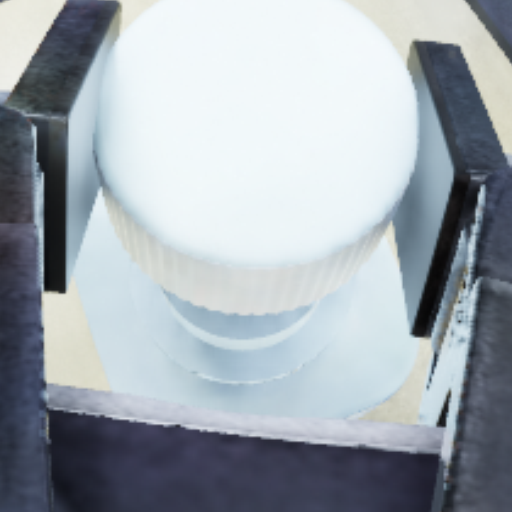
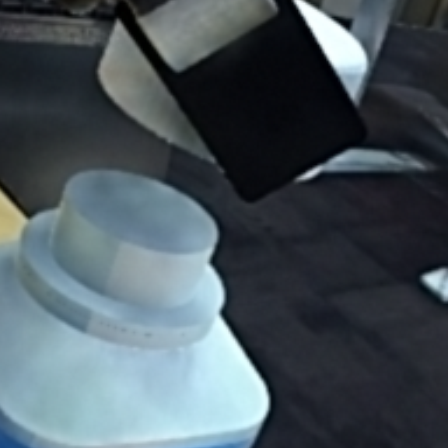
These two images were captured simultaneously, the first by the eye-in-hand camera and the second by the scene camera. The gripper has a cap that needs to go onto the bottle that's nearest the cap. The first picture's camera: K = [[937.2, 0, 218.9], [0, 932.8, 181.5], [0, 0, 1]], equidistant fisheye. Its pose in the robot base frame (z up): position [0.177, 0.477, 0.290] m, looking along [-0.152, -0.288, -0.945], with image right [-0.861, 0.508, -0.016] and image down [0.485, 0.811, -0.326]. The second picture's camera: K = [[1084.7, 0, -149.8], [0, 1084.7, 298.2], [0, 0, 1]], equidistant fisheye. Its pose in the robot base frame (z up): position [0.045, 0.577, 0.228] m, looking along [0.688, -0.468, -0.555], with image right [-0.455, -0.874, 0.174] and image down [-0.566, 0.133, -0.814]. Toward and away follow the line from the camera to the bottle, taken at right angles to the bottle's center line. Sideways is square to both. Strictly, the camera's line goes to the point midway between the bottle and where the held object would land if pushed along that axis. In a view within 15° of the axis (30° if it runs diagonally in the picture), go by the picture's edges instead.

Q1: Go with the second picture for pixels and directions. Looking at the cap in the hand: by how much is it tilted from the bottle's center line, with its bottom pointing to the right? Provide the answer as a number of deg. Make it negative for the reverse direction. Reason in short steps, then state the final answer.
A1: Bottom at [211, 114]
10 mm back along its center line: [233, 62]
If it were straight, that would be at [230, 60]
The difference has a component of 4.3 px to the right
At about 6.1 px/mm, that's 4.3 / 6.1 = 0.7 mm
Its top leans asin(0.7 / 10) = 4° that way, so its bottom points to the left
Answer: -4

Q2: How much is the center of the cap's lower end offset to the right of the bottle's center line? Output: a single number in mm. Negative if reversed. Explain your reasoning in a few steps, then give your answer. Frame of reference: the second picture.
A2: Bottom at [211, 114], bottle at [142, 209]
Gap along the axis ≈ 20.3 mm
Pushed straight on, it lands at [174, 218]
Its miss has a component of 32.4 px to the right
Scale that way ≈ 5.71 px/mm
Offset = 32.4 / 5.71 = 5.7 mm
Answer: +5.7
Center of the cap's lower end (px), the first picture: [249, 174]
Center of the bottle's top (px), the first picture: [243, 251]
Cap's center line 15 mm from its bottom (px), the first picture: [254, 127]
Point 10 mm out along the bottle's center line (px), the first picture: [243, 234]
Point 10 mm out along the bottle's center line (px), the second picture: [160, 159]
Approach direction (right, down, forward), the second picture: [-0.17, 0.81, 0.55]
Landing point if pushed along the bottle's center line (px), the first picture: [247, 216]

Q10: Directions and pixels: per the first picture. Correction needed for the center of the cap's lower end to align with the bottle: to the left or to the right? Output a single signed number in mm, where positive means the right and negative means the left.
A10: -0.5
